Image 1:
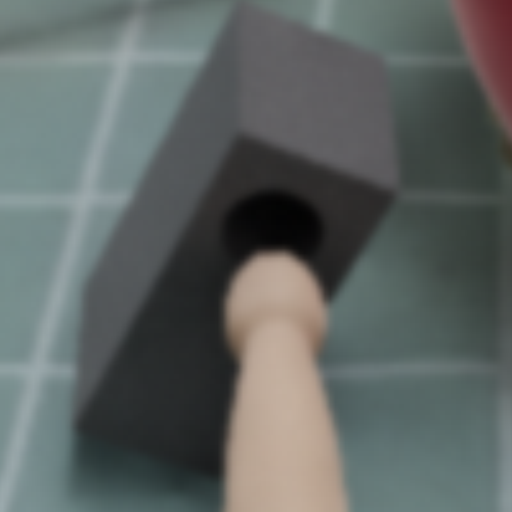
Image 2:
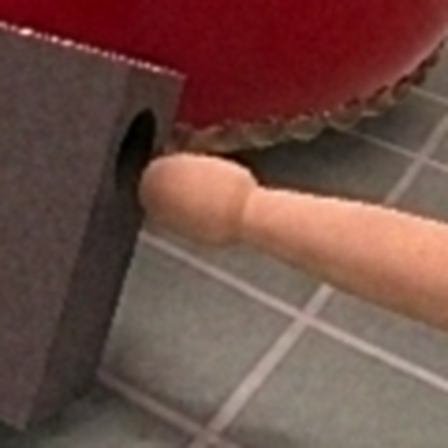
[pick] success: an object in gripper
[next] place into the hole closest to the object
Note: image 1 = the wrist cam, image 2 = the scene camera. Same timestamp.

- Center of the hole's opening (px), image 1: [272, 232]
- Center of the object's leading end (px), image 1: [272, 269]
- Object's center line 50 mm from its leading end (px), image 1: [285, 508]
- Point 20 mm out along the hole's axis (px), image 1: [274, 321]
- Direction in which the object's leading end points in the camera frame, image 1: [-0.03, -0.55, 0.83]
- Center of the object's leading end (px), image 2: [145, 181]
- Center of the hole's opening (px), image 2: [135, 152]
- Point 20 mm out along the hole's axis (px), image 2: [249, 190]
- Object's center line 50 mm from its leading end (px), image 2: [439, 275]
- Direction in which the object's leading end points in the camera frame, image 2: [-0.83, -0.28, 0.48]
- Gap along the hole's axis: 2 mm
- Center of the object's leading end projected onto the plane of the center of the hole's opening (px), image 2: [133, 177]
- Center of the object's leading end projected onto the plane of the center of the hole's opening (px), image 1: [272, 259]
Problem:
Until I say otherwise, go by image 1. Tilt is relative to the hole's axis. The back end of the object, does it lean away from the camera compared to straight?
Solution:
No
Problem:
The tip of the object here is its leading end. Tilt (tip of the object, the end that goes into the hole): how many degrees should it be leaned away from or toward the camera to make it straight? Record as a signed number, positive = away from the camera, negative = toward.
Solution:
-2°
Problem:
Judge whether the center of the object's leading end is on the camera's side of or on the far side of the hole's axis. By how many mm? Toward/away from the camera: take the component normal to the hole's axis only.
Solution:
Far side, 5 mm
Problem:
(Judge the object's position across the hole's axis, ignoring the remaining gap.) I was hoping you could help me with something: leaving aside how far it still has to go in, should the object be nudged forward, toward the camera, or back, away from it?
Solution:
forward
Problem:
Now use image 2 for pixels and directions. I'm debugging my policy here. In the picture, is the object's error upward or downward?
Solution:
Downward
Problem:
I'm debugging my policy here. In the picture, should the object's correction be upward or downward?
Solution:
Upward
